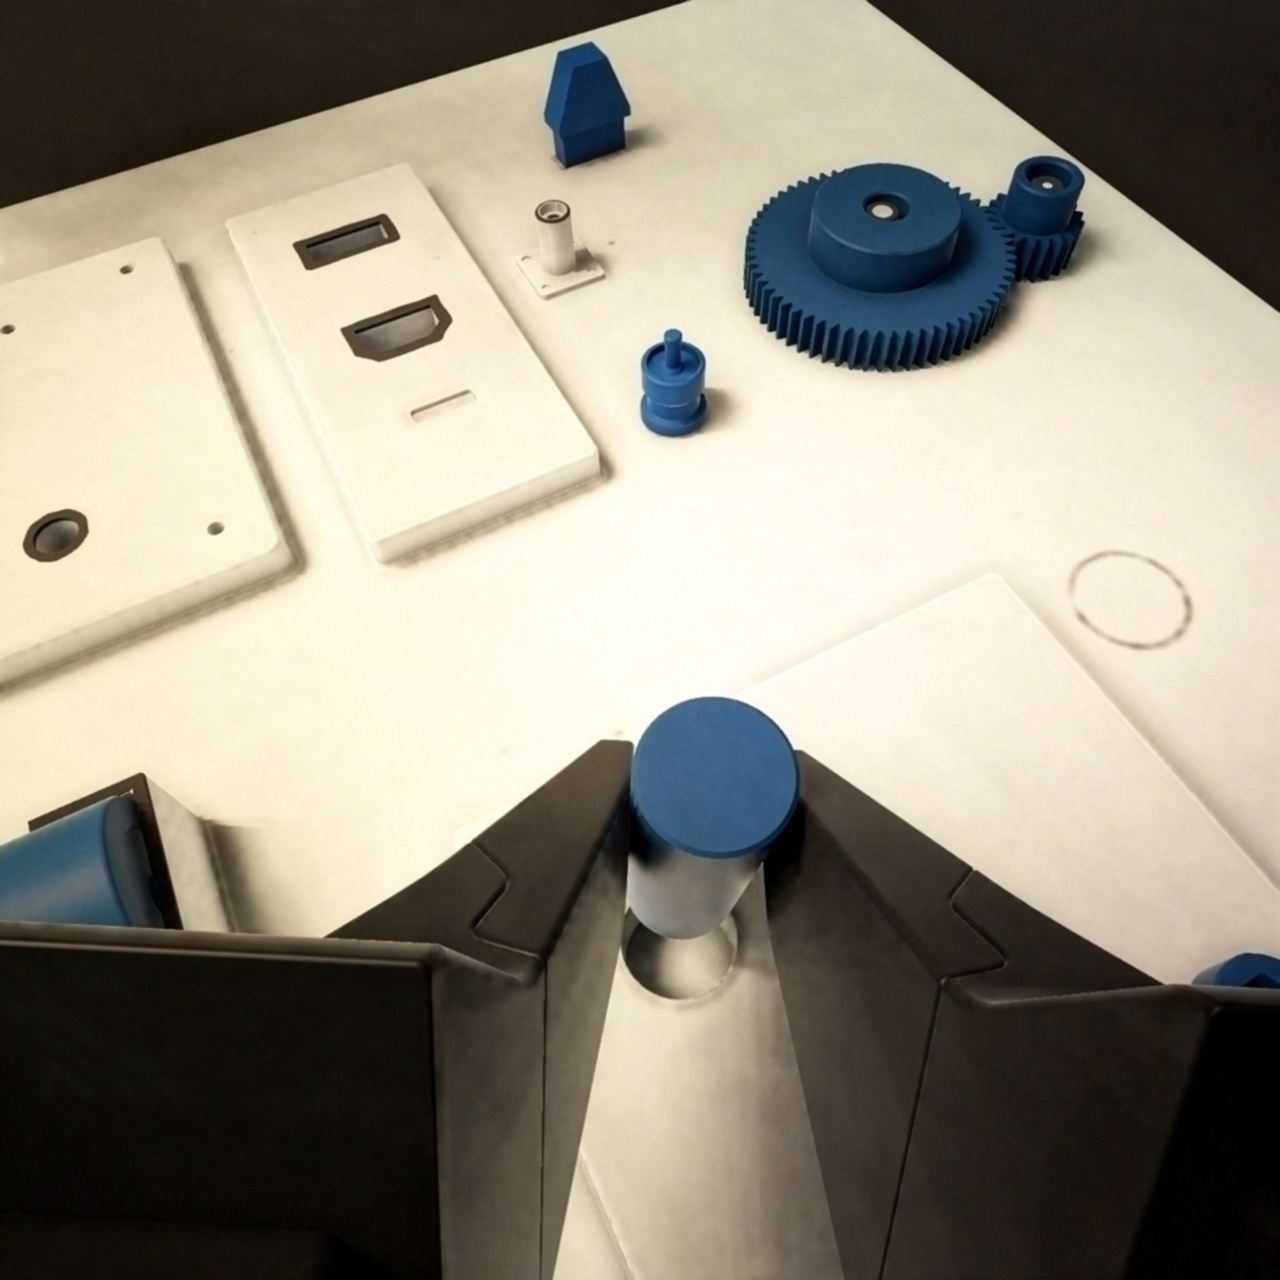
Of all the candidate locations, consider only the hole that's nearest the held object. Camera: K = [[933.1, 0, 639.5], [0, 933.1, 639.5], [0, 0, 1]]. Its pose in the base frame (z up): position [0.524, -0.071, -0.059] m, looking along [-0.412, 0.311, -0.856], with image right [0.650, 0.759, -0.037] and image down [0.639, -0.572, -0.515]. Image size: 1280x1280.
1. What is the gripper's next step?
Tilt the held object's top 3.9 deg to the left and 4.8 deg toward the top of the picture, pivoting on its leading end. Shift the held object 6.1 mm toward the bottom of the picture. Then slide it straight in.

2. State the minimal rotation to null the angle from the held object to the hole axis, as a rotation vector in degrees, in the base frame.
[0, -6, 0]

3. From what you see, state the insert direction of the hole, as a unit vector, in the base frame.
[0.00, 0.00, -1.00]

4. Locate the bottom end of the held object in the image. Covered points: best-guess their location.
(680, 881)

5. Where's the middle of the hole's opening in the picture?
(678, 937)

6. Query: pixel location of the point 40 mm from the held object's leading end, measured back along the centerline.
(707, 800)

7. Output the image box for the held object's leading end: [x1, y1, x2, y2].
[624, 825, 736, 939]

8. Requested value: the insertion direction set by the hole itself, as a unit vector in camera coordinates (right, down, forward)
[0.04, 0.52, 0.86]

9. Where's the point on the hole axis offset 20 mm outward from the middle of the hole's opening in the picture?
(678, 899)

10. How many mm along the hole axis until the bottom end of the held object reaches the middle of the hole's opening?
Unclear when looking along the axis: probably 0 to 10 mm. A look from the side would help.

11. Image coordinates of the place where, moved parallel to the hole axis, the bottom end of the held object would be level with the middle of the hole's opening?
(680, 896)

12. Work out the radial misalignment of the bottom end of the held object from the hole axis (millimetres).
6.1 mm
